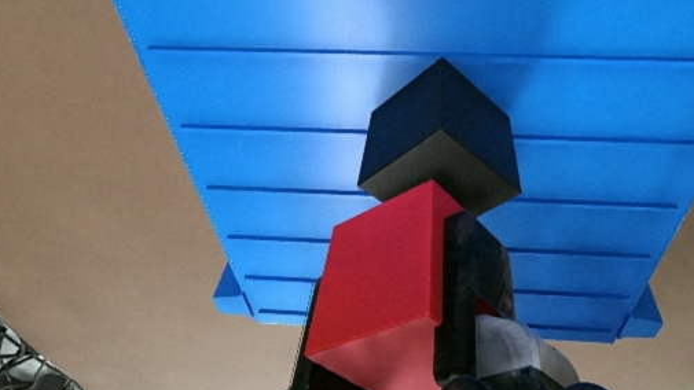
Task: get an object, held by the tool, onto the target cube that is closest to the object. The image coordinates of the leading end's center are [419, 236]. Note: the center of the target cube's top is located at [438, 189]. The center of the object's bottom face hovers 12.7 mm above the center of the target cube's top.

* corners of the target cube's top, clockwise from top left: [355, 186], [441, 126], [523, 193], [436, 240]
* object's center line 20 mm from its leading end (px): [416, 304]
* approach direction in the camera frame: [0.07, -0.61, 0.79]
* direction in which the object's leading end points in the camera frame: [0.06, -0.61, 0.79]
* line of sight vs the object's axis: 54°
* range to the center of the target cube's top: 14.1 cm
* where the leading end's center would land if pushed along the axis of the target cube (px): [421, 201]
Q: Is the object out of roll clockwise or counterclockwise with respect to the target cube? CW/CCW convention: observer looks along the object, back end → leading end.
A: clockwise
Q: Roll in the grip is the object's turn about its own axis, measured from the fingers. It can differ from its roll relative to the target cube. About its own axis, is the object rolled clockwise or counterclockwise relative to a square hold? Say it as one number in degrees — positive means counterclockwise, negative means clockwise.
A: -2
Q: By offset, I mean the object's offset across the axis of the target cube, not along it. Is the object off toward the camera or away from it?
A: away
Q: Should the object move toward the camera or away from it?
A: toward
